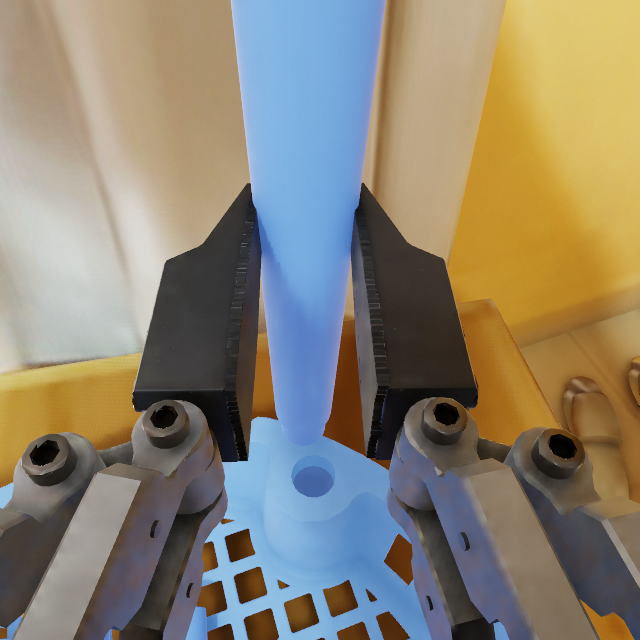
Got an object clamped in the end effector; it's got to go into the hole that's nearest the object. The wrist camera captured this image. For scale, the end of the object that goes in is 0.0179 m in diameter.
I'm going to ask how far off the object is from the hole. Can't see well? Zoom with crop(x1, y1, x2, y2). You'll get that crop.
crop(150, 220, 440, 510)
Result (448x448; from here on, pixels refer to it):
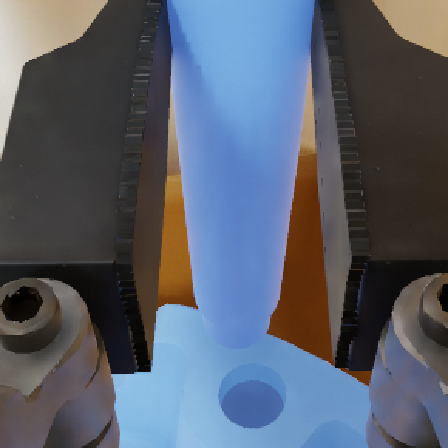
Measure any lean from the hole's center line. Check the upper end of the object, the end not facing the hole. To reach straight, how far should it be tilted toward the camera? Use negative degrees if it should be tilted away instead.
-8°
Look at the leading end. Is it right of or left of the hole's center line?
Left
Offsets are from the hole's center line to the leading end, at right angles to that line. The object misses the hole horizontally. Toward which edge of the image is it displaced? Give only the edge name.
left
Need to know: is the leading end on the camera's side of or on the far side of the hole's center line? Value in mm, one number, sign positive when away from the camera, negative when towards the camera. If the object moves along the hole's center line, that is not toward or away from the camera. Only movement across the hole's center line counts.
13
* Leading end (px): (236, 317)
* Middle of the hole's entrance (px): (252, 394)
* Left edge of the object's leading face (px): (203, 318)
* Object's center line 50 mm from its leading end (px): (237, 238)
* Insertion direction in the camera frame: [-0.01, 0.62, 0.79]
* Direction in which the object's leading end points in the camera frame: [-0.03, 0.51, 0.86]
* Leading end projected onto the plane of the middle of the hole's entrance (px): (238, 351)
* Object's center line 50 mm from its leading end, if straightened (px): (232, 212)
